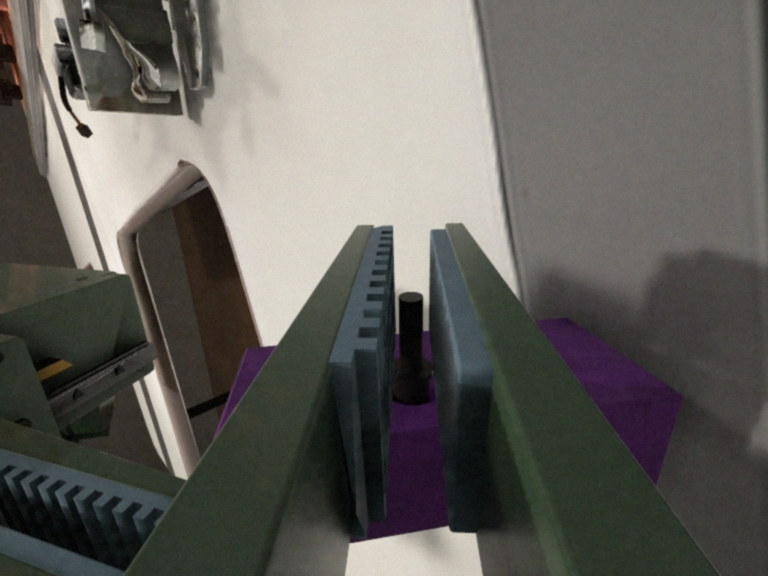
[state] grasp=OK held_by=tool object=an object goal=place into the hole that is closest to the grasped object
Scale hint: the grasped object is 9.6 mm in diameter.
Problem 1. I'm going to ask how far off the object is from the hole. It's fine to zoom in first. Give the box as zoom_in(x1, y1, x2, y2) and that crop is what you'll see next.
zoom_in(330, 270, 510, 450)
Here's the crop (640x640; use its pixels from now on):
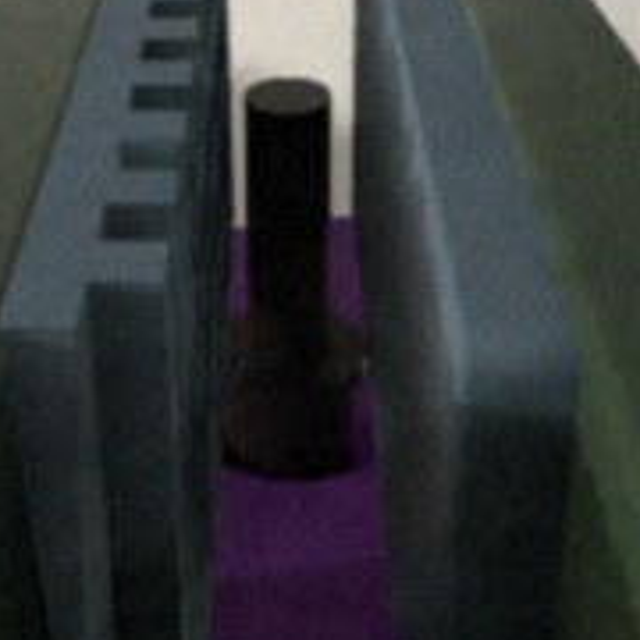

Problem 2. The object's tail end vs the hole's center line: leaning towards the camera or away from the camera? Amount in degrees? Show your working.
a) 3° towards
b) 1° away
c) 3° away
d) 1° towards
Leading end at (289, 426)
20 mm back along its center line: (287, 142)
If it were straight, that would be at (290, 134)
The difference has a component of 6.9 px towards the camera
At about 6.96 px/mm, that's 6.9 / 6.96 = 1.0 mm
Its tail end leans asin(1.0 / 20) = 3° that way, so its leading end points away from the camera
=> a

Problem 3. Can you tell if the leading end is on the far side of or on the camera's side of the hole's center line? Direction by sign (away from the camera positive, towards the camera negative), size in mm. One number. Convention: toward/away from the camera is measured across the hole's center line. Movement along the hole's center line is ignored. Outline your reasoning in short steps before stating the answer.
Leading end at (289, 426), hole at (291, 418)
Gap along the axis ≈ 0.5 mm
Pushed straight in, it lands at (289, 433)
Its miss has a component of 14.9 px towards the camera
Scale that way ≈ 9.44 px/mm
Offset = 14.9 / 9.44 = 1.6 mm
=> -1.6

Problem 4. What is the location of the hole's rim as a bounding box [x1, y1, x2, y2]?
[190, 362, 393, 482]

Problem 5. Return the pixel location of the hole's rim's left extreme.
(190, 415)

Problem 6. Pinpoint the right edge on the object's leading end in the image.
(356, 427)

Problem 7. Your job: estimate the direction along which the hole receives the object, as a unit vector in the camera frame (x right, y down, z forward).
[0.02, 0.94, 0.35]

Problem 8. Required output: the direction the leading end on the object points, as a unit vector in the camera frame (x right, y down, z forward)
[0.03, 0.92, 0.39]
